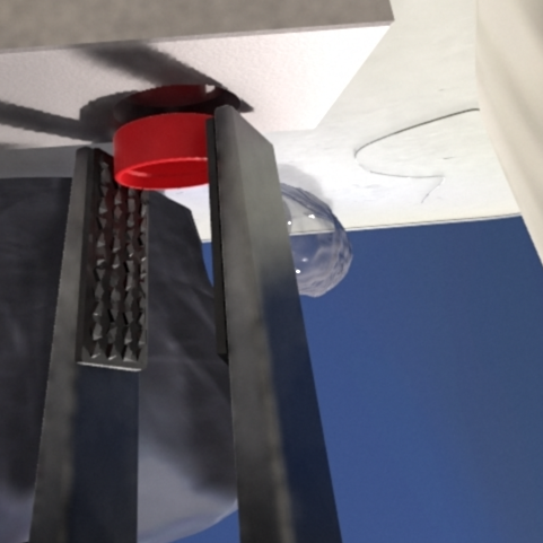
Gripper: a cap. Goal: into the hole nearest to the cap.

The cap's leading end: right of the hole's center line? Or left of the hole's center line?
Left

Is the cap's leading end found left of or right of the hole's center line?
Left

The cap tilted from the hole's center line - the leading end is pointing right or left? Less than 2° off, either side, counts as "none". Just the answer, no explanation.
none

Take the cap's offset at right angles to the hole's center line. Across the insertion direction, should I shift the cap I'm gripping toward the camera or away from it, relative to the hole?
I should shift it toward the camera.

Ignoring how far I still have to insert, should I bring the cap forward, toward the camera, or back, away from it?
I should bring it forward.

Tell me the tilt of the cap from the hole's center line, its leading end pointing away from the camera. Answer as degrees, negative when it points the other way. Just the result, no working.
0

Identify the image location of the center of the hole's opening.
[176, 109]

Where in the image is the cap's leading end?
[172, 132]

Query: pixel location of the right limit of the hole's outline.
[240, 104]

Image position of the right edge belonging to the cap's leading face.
[231, 127]

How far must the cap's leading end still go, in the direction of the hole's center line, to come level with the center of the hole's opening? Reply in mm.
2.9 mm

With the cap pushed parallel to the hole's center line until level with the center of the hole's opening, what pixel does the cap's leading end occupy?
[171, 121]

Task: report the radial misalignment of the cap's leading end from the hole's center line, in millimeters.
8.6 mm
